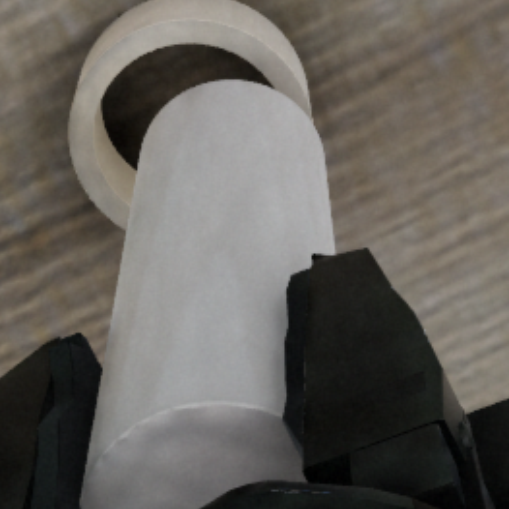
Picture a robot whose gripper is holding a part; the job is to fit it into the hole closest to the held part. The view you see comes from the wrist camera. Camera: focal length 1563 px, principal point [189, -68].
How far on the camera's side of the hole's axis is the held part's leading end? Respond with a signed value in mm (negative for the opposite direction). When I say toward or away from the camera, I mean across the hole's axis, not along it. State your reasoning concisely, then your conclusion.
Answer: Leading end at [232, 165], hole at [190, 136]
Gap along the axis ≈ 12.5 mm
Pushed straight in, it lands at [231, 136]
Its miss has a component of 1.7 px nearer to the camera
Scale that way ≈ 5.62 px/mm
Offset = 1.7 / 5.62 = 0.3 mm
Answer: 0.3
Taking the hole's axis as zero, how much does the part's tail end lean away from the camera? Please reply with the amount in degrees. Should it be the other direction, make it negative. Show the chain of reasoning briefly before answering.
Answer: Leading end at [232, 165]
50 mm back along its center line: [227, 323]
If it were straight, that would be at [233, 317]
The difference has a component of 6.8 px further from the camera
At about 7.09 px/mm, that's 6.8 / 7.09 = 1.0 mm
Its tail end leans asin(1.0 / 50) = 1° that way, so its leading end points nearer to the camera
Answer: 1
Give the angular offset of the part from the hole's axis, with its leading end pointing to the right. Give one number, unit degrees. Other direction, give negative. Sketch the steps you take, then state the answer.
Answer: Leading end at [232, 165]
50 mm back along its center line: [227, 323]
If it were straight, that would be at [233, 317]
The difference has a component of 5.8 px to the left
At about 7.81 px/mm, that's 5.8 / 7.81 = 0.7 mm
Its tail end leans asin(0.7 / 50) = 1° that way, so its leading end points to the right
Answer: 1
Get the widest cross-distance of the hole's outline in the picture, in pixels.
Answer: 194 px
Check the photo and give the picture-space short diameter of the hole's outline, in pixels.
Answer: 181 px
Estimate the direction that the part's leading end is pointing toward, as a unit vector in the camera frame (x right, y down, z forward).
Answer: [0.04, -0.26, 0.96]
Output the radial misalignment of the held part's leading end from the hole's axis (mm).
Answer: 6.9 mm
